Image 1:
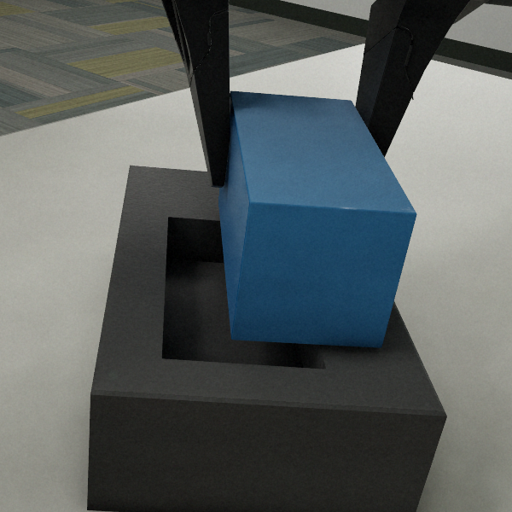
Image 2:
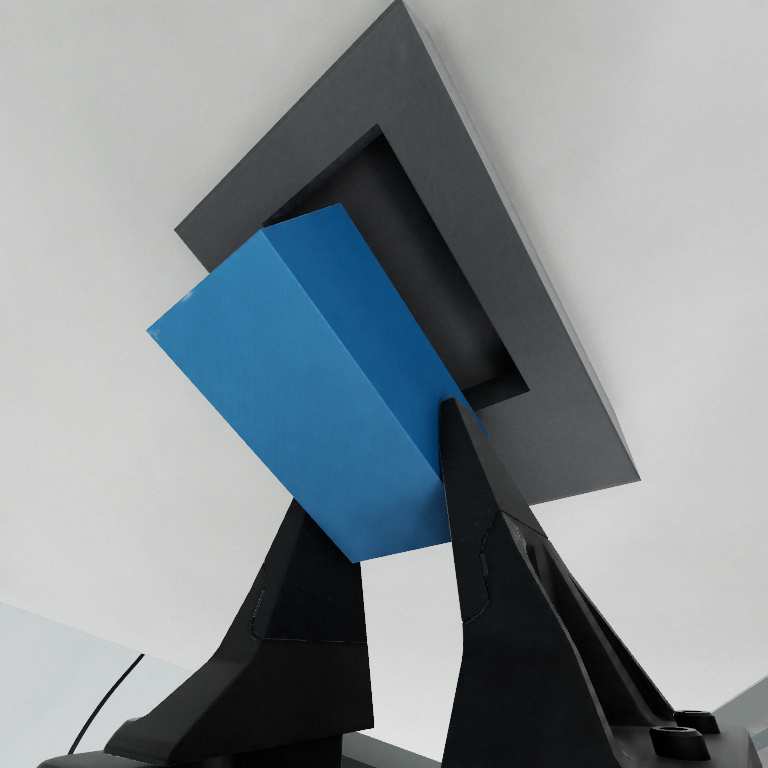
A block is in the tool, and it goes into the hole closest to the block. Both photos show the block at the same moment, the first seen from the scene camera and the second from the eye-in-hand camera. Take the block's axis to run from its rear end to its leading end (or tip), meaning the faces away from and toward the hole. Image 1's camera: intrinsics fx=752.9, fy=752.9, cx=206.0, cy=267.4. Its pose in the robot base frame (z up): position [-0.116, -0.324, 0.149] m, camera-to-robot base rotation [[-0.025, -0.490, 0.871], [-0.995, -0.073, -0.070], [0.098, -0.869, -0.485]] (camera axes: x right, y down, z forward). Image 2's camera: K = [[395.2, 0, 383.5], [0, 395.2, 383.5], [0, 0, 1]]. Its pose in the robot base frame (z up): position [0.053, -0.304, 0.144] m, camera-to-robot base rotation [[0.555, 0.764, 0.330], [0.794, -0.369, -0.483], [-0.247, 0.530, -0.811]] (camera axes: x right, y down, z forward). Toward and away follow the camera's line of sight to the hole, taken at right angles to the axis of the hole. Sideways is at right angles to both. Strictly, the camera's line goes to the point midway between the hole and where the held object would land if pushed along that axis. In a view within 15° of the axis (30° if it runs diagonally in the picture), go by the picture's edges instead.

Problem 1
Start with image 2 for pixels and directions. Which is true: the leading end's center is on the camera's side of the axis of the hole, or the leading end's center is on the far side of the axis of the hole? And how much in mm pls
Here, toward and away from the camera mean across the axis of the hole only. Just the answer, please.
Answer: 18.3 mm to the far side
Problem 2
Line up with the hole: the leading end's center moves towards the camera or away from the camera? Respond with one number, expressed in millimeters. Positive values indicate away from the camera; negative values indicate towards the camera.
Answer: -18.3
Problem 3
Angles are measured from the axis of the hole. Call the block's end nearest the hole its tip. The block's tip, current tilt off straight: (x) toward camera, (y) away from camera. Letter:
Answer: y
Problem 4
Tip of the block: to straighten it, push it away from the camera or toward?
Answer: Toward
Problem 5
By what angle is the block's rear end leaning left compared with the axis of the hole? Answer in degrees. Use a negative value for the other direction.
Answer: 2
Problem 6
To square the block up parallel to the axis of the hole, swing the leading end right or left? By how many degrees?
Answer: 2 deg left
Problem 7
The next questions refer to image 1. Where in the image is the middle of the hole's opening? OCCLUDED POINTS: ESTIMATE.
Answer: (235, 281)
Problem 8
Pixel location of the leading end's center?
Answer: (288, 264)
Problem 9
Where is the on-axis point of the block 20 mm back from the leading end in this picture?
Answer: (298, 206)
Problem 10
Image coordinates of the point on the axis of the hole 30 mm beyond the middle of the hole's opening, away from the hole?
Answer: (247, 188)
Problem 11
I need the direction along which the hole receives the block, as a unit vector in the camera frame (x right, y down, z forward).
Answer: [-0.10, 0.87, 0.49]
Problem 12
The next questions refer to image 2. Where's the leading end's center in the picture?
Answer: (368, 358)
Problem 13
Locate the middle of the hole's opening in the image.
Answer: (400, 309)
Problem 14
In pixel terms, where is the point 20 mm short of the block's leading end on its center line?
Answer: (346, 391)
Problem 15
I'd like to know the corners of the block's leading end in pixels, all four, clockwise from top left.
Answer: (244, 280), (340, 202), (488, 433), (388, 468)
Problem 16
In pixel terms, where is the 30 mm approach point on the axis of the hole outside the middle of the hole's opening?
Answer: (372, 359)
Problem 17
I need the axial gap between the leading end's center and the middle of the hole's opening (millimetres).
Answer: 2.8
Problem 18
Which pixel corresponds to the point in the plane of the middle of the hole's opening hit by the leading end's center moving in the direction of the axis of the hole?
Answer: (371, 354)
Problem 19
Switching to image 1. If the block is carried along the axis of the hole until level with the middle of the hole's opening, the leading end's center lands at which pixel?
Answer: (287, 272)
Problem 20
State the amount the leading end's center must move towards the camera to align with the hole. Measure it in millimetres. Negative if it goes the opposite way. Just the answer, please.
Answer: 10.4
